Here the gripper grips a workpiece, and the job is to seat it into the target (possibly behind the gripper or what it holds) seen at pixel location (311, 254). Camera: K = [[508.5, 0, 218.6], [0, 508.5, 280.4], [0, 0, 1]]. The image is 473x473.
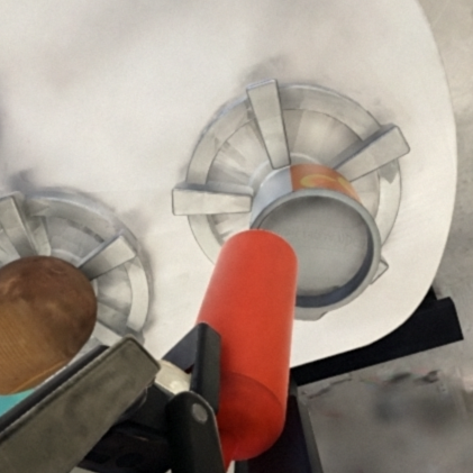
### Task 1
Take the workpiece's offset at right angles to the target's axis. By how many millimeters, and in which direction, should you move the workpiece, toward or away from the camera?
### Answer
12 mm away from the camera
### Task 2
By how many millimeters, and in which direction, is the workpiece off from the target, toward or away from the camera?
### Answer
12 mm toward the camera
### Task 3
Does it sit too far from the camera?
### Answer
No.
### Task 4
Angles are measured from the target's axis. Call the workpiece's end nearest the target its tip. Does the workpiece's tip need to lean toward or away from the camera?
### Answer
It needs to lean away from the camera.
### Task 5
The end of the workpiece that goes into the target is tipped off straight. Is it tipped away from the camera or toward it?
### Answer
toward
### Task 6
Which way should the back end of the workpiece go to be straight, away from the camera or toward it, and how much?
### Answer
Toward the camera, 8 degrees.
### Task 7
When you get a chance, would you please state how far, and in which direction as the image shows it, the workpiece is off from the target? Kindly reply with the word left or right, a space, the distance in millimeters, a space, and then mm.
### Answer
left 25 mm
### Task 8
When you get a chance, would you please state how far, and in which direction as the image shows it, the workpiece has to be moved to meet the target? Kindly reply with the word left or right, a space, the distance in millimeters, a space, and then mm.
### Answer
right 25 mm
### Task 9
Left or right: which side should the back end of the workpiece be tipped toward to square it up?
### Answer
Right
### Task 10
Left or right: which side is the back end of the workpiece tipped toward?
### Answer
Left
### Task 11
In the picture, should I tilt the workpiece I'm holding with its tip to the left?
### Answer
Yes
